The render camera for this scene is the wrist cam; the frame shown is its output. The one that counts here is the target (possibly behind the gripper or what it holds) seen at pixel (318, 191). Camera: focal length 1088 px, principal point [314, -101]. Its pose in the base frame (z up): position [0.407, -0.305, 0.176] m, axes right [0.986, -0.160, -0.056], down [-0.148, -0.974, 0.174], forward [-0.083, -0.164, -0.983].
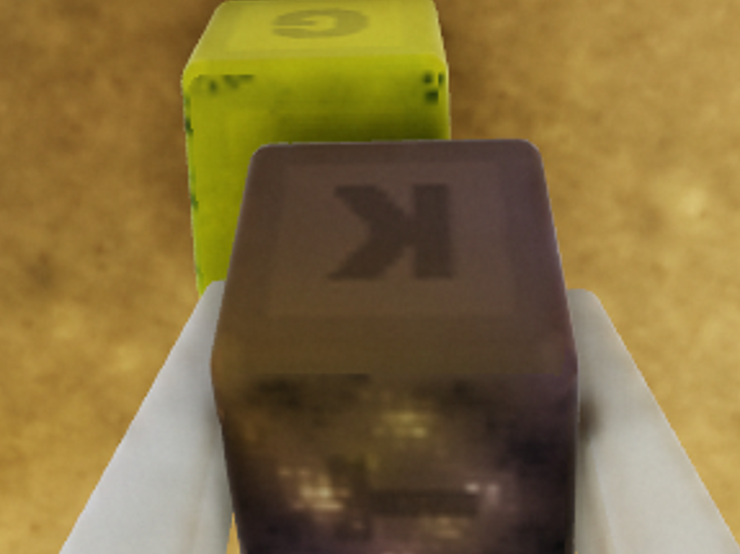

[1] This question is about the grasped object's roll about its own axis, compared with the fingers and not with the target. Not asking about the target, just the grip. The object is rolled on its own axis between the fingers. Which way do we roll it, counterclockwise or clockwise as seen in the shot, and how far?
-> Clockwise, 3°
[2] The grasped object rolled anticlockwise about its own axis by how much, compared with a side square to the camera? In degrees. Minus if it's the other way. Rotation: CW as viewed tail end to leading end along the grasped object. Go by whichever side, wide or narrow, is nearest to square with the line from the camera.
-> 3
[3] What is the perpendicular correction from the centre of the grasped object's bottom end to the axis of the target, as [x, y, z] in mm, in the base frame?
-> [-10.2, 6.7, 0.0]
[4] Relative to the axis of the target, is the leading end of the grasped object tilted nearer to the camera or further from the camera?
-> nearer
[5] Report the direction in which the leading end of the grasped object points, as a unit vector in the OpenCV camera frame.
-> [0.07, -0.42, 0.90]
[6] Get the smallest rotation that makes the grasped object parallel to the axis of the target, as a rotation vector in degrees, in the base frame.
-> [-14, 3, 0]
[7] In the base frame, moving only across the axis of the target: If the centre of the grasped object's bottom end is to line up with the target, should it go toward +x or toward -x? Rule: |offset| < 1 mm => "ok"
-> -x
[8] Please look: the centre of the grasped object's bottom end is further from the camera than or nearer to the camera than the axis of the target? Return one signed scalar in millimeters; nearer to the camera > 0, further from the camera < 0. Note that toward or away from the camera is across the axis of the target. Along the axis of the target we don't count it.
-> -5
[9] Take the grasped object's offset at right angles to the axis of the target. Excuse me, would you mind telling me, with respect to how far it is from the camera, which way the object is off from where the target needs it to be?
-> Too far from the camera
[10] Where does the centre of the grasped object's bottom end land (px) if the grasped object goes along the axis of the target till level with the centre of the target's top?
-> [399, 227]
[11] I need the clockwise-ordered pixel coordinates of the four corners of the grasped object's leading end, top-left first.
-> [252, 136], [537, 130], [536, 343], [278, 343]
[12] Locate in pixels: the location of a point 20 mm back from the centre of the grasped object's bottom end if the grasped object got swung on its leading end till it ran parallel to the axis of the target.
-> [403, 328]
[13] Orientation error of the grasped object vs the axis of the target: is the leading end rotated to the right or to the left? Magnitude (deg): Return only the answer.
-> 1 degree right
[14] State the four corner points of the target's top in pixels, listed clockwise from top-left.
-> [181, 71], [443, 64], [450, 307], [199, 311]
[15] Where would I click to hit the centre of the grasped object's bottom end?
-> [399, 243]
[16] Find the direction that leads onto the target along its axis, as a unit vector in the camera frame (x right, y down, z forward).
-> [0.06, -0.17, 0.98]
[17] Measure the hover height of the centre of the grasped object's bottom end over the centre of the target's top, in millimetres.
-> 5
